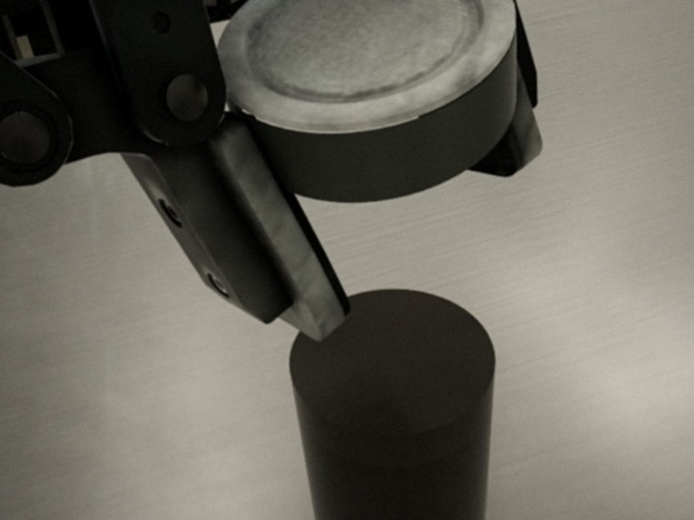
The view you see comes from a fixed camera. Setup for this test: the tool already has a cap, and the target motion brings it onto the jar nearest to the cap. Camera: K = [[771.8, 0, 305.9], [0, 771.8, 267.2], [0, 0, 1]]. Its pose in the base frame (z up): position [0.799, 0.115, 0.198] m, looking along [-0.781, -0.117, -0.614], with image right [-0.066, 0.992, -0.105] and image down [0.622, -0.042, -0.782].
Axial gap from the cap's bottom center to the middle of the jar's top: 57.0 mm
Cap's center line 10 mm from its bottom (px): (363, 45)
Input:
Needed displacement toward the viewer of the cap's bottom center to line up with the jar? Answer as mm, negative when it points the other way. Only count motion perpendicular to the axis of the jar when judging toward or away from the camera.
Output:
-5.5
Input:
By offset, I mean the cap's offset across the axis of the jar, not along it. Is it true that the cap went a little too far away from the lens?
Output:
No
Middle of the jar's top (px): (390, 354)
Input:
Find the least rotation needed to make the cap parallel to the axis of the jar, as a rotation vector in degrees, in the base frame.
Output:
[-5, -11, 0]
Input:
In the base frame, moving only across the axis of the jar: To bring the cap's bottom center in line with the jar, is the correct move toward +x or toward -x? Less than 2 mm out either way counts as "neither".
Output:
-x
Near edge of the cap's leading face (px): (380, 201)
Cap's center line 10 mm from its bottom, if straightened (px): (369, 37)
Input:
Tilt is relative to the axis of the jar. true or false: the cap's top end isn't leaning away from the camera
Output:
true
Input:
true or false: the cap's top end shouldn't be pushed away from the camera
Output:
false
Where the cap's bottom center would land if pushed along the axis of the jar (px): (388, 375)
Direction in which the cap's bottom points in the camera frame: [0.20, 0.64, 0.74]
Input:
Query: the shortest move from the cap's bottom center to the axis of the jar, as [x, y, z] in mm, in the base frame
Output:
[-5.5, 0.4, 0.0]
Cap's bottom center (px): (372, 103)
